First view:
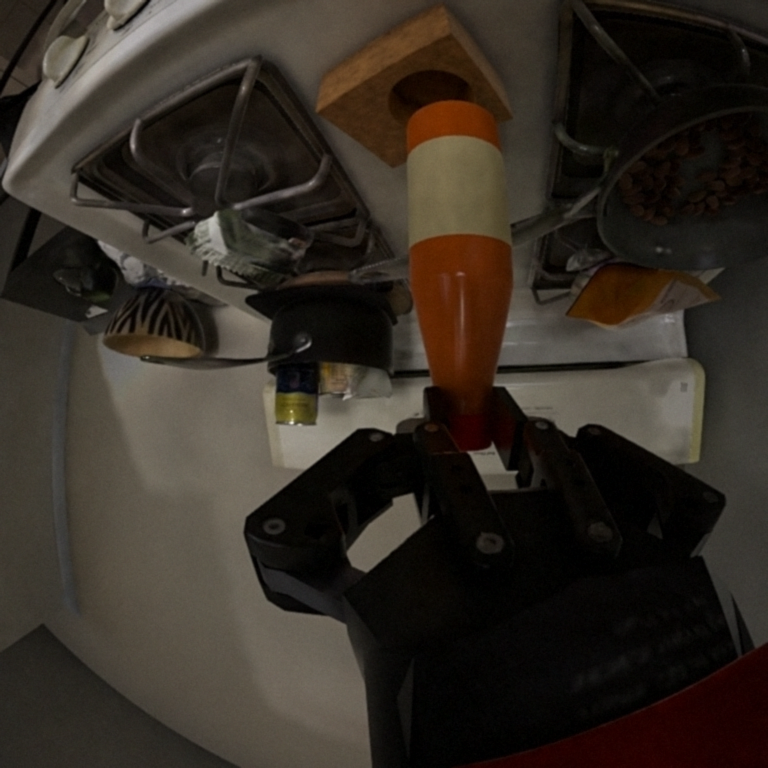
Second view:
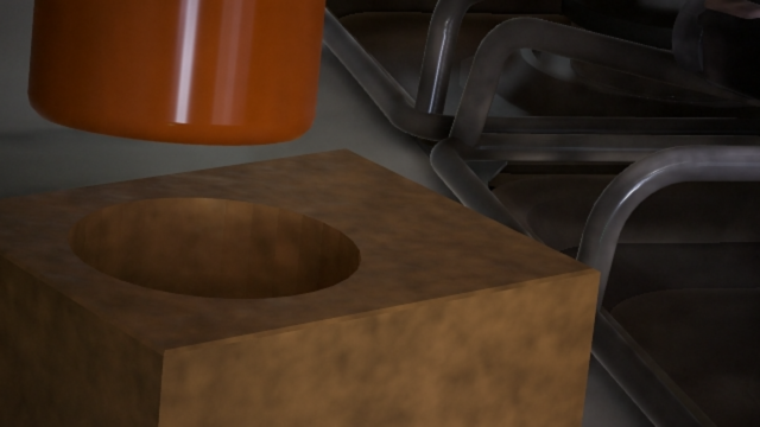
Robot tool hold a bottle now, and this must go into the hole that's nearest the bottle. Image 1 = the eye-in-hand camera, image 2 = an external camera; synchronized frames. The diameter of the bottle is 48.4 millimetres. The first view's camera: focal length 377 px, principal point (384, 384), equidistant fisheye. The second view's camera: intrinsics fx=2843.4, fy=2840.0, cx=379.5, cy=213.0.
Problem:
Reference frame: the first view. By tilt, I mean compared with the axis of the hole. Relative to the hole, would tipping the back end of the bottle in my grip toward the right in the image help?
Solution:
Yes

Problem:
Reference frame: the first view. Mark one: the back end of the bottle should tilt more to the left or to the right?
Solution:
right

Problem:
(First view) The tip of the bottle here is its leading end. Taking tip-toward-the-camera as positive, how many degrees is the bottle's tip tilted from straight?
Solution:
10 degrees

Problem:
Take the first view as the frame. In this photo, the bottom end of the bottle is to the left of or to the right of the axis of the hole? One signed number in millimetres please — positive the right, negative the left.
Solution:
9

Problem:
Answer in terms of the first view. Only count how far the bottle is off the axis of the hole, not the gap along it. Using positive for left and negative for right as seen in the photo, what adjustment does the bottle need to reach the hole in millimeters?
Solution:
+9 mm

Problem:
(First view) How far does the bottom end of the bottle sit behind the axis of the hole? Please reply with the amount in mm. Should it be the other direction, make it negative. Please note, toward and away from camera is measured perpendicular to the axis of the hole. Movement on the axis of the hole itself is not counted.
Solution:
0
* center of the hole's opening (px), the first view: (432, 103)
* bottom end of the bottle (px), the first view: (451, 125)
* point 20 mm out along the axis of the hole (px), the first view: (434, 125)
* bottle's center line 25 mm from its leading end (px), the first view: (455, 162)
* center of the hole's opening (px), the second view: (215, 245)
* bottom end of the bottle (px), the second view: (170, 126)
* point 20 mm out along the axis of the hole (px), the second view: (223, 134)
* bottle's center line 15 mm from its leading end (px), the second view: (177, 37)
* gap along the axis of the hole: 21 mm
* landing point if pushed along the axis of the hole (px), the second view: (161, 245)
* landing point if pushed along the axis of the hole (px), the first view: (448, 101)
